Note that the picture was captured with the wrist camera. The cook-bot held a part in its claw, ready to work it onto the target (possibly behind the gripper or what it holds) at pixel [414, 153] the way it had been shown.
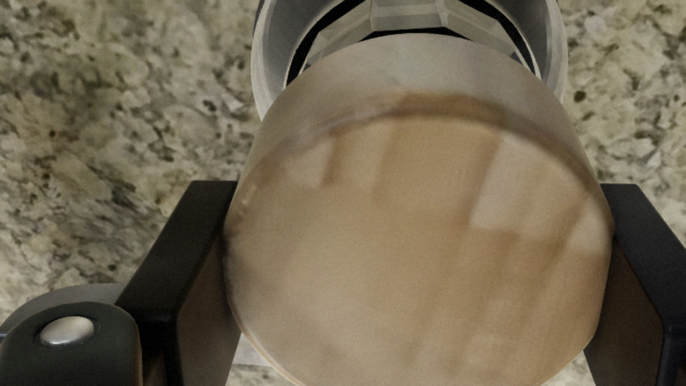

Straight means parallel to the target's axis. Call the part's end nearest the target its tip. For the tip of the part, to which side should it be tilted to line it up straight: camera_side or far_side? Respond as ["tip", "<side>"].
["tip", "far_side"]
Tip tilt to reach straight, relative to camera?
8° away from the camera.
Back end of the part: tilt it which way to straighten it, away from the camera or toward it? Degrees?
Toward the camera, 8°
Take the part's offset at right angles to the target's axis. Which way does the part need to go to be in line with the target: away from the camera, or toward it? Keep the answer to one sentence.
It needs to go toward the camera.
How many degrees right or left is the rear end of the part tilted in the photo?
2° left.
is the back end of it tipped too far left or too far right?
left
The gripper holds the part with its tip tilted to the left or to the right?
The tip is tilted to the right.
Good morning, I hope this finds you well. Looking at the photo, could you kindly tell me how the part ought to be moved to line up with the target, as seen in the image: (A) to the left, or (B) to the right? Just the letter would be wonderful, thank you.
B
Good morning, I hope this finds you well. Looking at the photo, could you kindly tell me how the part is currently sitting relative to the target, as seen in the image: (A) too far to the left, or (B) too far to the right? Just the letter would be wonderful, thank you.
A
